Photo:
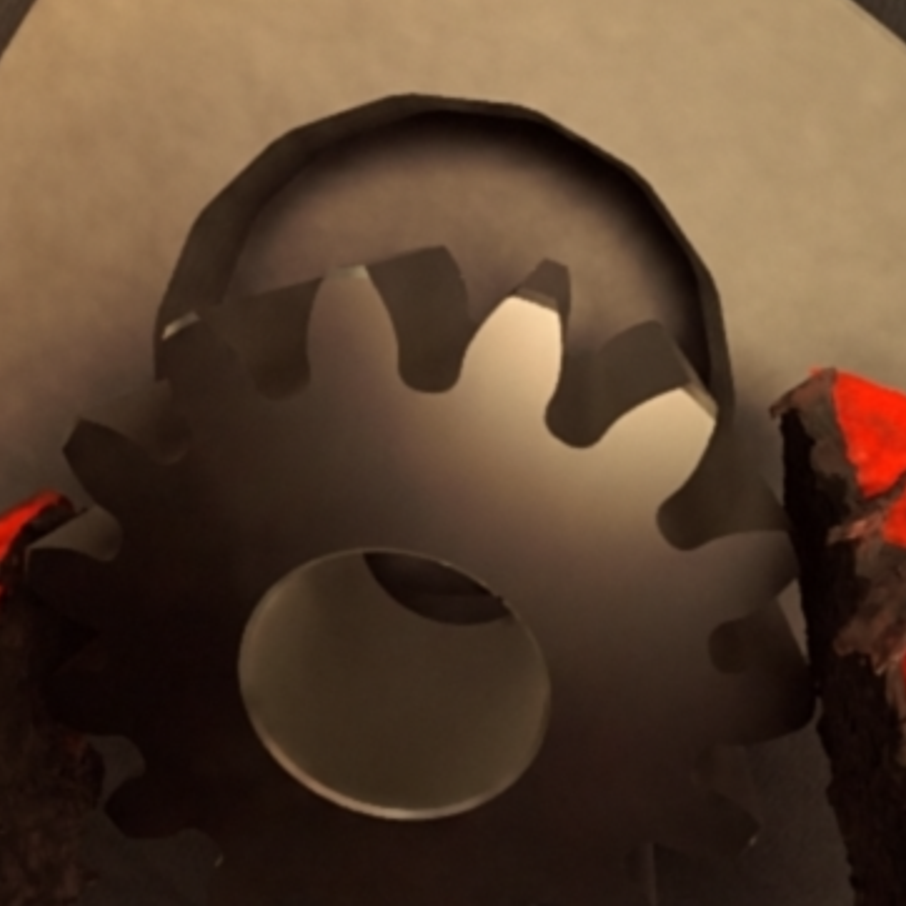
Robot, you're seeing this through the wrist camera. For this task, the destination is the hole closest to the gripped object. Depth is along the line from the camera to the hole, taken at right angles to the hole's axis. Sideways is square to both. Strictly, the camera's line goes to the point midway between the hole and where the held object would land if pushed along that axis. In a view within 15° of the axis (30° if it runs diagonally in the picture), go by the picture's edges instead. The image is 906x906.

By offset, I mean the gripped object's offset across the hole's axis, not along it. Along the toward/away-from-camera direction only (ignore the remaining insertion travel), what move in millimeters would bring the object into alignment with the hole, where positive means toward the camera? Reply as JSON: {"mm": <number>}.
{"mm": 6.6}
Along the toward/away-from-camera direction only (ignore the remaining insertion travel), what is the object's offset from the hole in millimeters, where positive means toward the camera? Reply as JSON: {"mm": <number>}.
{"mm": -6.6}
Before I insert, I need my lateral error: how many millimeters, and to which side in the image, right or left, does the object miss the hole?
6.8 mm, right
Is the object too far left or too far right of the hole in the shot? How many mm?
Right, 6.8 mm
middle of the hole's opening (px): (428, 400)
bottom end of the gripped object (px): (458, 531)
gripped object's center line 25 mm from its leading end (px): (391, 691)
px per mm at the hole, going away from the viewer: 12.4
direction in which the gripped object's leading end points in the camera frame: [0.15, -0.05, 0.99]
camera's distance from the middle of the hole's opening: 7.4 cm
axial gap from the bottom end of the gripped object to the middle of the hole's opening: 4.6 mm
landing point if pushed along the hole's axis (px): (466, 511)
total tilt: 1.1°
